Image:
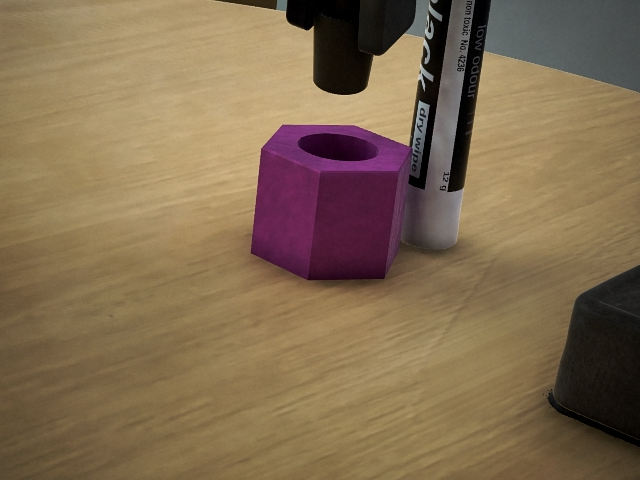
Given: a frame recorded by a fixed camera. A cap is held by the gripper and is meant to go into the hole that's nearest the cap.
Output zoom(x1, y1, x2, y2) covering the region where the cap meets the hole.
zoom(230, 0, 470, 240)
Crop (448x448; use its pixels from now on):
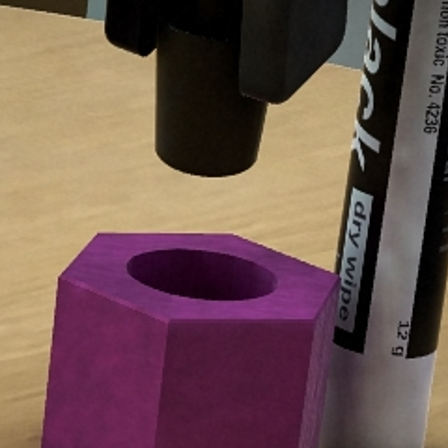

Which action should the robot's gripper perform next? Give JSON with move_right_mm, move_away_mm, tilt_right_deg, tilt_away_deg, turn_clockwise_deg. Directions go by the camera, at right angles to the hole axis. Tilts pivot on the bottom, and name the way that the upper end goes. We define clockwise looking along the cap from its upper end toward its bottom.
{"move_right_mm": 1.6, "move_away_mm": 0.3, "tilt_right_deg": 1, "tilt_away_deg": 12, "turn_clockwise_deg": 0}
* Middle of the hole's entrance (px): (202, 274)
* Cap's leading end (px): (205, 153)
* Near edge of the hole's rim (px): (199, 299)
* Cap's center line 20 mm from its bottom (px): (219, 29)
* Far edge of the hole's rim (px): (205, 250)
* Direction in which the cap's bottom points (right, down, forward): [-0.09, 0.83, 0.56]
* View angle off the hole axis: 72°
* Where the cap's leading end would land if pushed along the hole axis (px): (191, 273)
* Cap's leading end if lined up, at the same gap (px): (217, 154)
